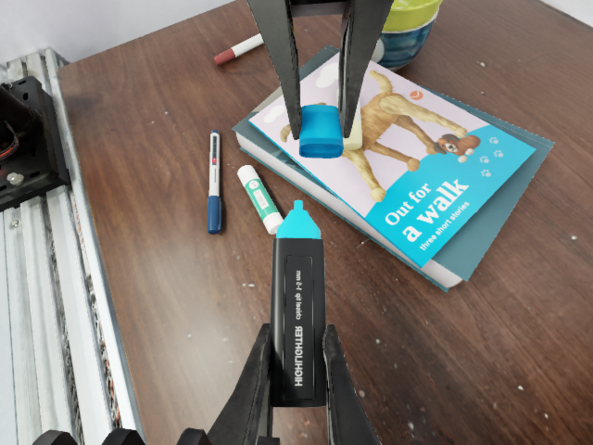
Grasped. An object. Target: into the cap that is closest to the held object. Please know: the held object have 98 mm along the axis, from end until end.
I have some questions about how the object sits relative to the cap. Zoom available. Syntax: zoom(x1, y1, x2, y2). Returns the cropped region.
zoom(210, 130, 340, 260)
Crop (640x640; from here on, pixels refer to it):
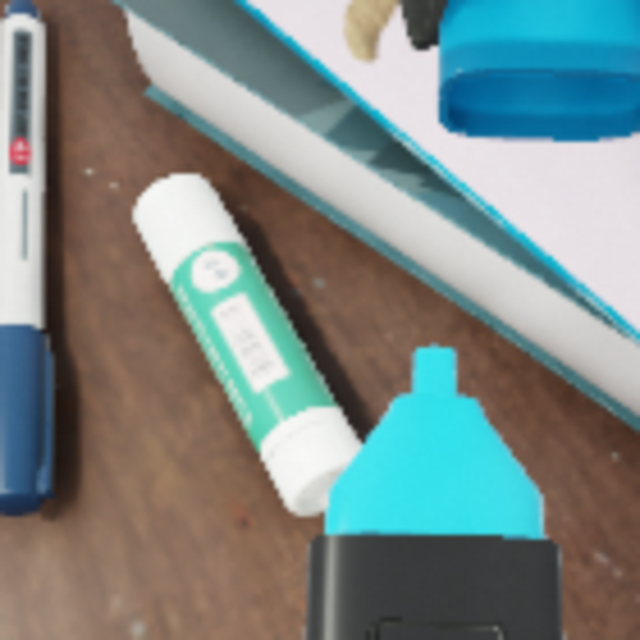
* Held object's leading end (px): [434, 346]
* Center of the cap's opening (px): [547, 106]
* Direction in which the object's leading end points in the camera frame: [0.01, -0.92, 0.40]
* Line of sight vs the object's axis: 62 degrees
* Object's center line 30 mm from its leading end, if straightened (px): [437, 594]
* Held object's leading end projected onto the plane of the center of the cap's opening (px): [432, 125]
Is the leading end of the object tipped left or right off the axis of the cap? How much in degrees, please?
Right, 1 degree
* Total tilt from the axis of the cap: 1 degree
